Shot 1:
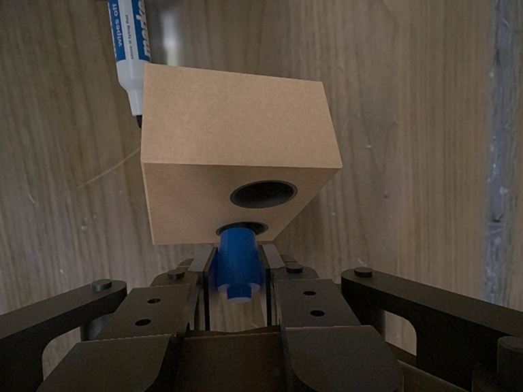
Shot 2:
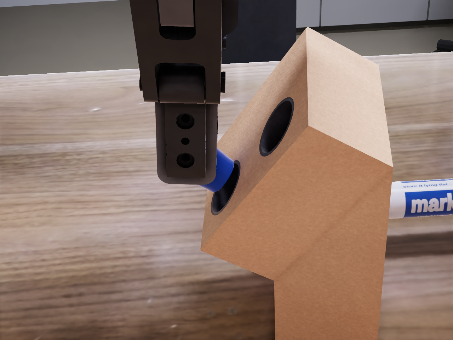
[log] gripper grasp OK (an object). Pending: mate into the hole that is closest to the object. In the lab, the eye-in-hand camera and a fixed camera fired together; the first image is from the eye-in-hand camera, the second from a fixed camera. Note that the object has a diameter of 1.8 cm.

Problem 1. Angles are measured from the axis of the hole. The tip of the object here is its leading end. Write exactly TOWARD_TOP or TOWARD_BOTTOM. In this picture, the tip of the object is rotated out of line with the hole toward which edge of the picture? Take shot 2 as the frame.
TOWARD_BOTTOM
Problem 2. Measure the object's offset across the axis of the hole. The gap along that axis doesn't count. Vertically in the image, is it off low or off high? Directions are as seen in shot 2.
High
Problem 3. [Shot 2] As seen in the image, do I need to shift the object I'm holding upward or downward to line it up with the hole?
downward
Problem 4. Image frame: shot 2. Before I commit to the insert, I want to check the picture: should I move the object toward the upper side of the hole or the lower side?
Move it toward the lower side in the picture.
